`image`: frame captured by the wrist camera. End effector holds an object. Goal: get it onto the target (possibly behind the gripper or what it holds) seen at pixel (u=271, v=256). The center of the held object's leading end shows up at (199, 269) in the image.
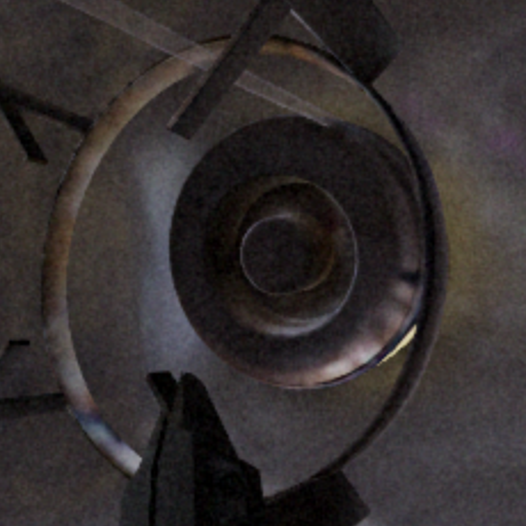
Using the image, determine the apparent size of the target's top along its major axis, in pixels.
217 px

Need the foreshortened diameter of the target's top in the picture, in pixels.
197 px

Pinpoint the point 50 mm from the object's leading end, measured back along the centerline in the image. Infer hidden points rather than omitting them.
(115, 256)

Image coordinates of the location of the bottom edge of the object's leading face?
(217, 498)

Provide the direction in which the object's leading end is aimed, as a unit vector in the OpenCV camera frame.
[0.68, 0.09, 0.73]

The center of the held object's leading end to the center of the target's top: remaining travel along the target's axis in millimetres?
64.1 mm

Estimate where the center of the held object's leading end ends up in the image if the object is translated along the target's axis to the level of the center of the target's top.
(271, 255)

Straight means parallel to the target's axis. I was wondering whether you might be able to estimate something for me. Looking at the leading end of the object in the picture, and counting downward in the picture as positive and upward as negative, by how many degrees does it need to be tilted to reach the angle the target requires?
-12.1°

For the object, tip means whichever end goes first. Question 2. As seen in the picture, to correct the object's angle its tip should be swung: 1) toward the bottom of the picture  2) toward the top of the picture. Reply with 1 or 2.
2
